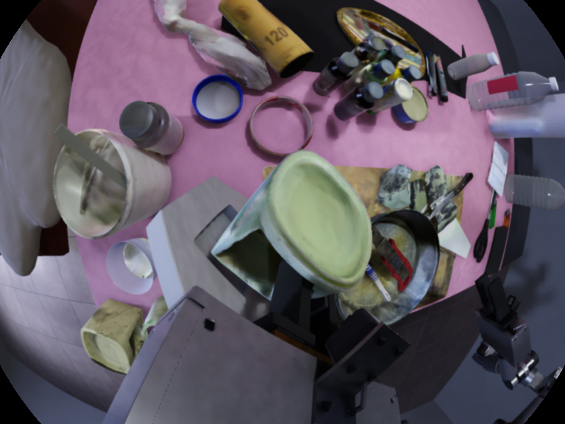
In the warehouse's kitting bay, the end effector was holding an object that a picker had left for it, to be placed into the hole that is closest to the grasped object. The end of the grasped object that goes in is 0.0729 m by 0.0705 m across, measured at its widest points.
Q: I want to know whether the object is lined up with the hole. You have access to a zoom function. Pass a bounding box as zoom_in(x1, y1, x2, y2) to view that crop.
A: zoom_in(150, 130, 430, 410)
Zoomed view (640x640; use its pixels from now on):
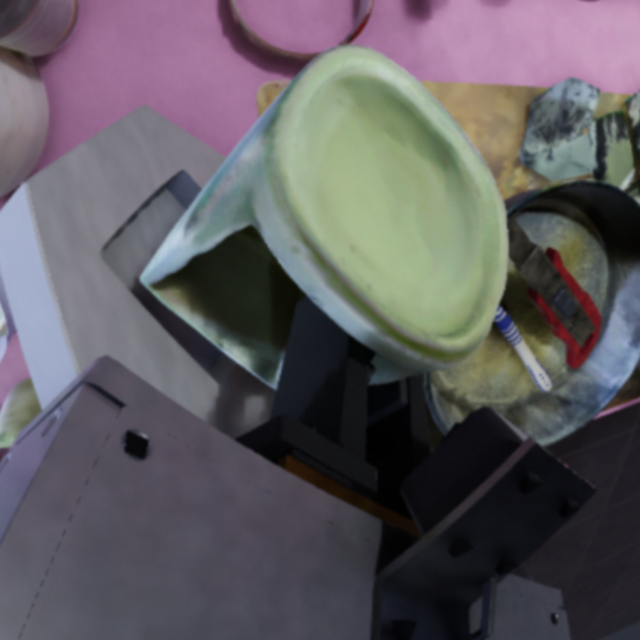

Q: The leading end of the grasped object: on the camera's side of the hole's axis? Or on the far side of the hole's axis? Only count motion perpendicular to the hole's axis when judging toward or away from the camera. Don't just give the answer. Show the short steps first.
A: Leading end at (250, 272), hole at (200, 269)
Gap along the axis ≈ 30.5 mm
Pushed straight in, it lands at (200, 297)
Its miss has a component of 12.2 px towards the camera
Scale that way ≈ 1.6 px/mm
Offset = 12.2 / 1.6 = 7.6 mm
Final answer: Camera's side

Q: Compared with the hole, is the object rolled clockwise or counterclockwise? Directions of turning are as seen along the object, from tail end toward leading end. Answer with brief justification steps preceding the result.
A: Across its leading end, its midline runs from (183, 214) to (312, 325)
Matched to the hole, that would run from (188, 208) to (308, 331)
So it's rolled about 5° counterclockwise
Final answer: Counterclockwise

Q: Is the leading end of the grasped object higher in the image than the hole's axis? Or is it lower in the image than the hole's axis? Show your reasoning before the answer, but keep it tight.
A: Leading end at (250, 272), hole at (200, 269)
Gap along the axis ≈ 30.5 mm
Pushed straight in, it lands at (200, 297)
Its miss has a component of 25.2 px down in the image
Scale that way ≈ 2.31 px/mm
Offset = 25.2 / 2.31 = 10.9 mm
Final answer: Lower

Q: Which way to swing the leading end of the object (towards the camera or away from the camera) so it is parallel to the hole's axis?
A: Towards

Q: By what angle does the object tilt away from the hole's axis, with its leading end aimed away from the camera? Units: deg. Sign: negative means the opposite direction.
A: 17

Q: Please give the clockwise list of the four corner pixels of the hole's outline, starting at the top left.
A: (93, 249), (183, 165), (279, 282), (222, 388)

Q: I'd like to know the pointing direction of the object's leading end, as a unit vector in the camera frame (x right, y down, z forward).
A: [-0.58, 0.37, 0.72]

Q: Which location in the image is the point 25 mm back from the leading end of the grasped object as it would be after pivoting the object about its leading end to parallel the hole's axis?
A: (298, 249)

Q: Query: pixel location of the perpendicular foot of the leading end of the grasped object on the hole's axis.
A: (247, 243)
